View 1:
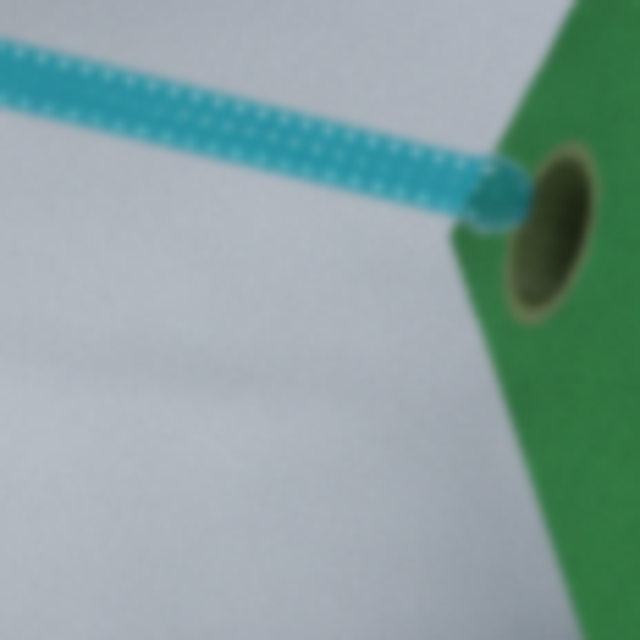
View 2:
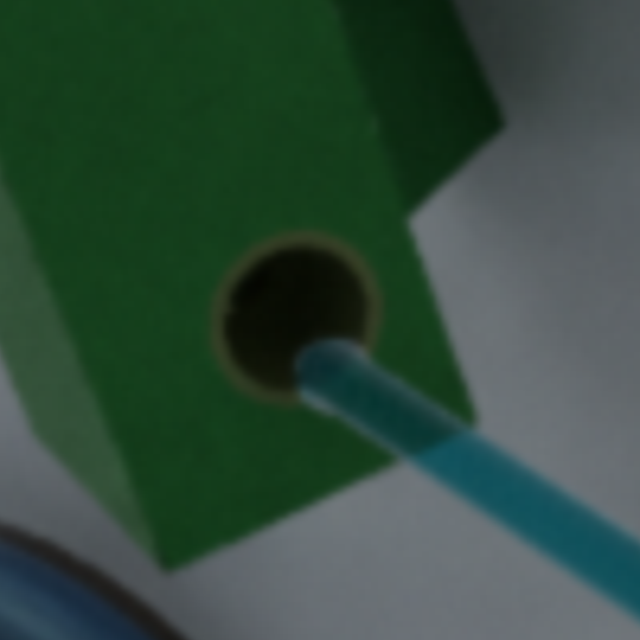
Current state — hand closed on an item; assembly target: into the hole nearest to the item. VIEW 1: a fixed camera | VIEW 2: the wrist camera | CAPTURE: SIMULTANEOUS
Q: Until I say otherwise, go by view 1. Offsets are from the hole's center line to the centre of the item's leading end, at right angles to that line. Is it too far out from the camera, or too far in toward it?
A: Too far out from the camera, 2.9 mm.

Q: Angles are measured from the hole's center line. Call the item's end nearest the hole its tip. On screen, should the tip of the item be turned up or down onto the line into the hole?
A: down

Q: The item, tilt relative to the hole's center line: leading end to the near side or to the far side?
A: Near side

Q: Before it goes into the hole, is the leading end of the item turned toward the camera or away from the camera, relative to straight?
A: toward

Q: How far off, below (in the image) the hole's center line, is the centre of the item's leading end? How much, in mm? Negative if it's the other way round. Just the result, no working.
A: -1.4

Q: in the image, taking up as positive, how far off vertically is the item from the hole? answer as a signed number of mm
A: +1.4 mm
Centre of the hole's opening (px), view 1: (550, 232)
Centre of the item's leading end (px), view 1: (527, 202)
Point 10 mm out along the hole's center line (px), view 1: (408, 190)
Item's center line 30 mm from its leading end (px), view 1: (78, 92)
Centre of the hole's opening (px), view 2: (296, 319)
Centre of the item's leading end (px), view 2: (318, 364)
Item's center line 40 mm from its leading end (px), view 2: (607, 557)
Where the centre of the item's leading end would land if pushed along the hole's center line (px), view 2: (314, 361)
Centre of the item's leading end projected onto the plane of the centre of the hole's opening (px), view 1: (538, 205)
